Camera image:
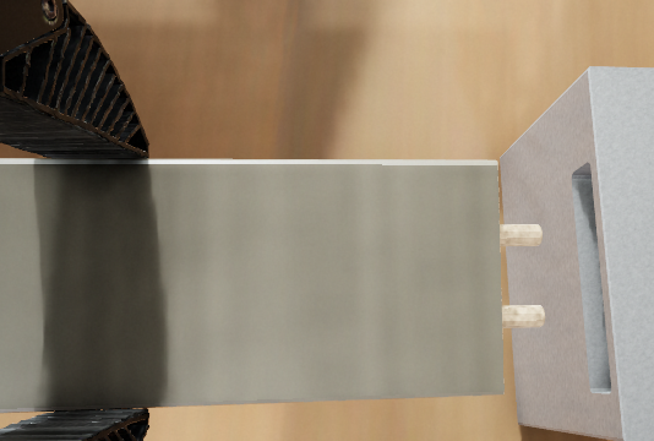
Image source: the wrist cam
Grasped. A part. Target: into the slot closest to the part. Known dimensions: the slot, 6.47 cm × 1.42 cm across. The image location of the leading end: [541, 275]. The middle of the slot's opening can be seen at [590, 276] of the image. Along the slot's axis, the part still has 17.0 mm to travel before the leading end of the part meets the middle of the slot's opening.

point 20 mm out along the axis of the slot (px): [522, 277]
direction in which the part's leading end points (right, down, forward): [0.99, -0.01, 0.12]
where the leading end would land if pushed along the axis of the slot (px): [600, 274]
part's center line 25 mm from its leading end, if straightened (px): [451, 276]
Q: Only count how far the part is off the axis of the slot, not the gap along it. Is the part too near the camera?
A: Yes
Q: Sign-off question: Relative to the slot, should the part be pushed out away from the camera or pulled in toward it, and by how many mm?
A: Out away from the camera, 7.1 mm
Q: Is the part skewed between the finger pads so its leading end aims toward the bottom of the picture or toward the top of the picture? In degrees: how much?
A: 0°
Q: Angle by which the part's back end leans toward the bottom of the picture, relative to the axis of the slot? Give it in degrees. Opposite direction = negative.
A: 0
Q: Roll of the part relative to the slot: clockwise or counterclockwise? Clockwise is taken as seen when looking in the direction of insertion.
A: clockwise
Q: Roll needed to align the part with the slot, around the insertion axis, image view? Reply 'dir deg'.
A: ccw 8
